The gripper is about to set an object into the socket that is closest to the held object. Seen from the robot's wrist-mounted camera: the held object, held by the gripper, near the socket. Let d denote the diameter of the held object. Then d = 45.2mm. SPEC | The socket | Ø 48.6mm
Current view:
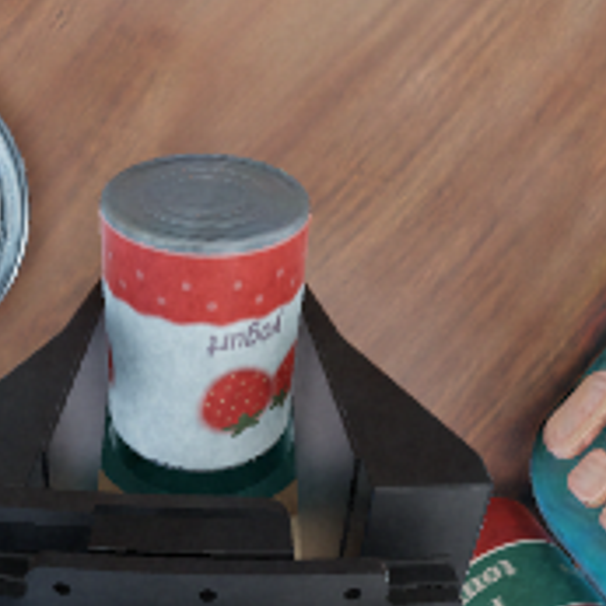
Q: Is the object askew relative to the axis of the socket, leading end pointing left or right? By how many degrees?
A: Left, 1°

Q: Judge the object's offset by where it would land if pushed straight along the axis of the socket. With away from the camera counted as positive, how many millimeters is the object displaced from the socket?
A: -3.0 mm

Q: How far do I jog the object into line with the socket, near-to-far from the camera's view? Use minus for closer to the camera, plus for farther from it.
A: +3.0 mm

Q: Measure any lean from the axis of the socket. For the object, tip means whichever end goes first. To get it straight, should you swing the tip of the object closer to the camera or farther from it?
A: farther
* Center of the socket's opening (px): (202,426)
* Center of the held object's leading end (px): (199,409)
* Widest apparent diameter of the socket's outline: 183 px
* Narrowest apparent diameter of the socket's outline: 131 px
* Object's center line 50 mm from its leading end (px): (204,239)
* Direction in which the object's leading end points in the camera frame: [-0.01, 0.89, 0.45]
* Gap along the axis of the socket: 9.2 mm
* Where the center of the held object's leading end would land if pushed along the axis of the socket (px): (199,434)
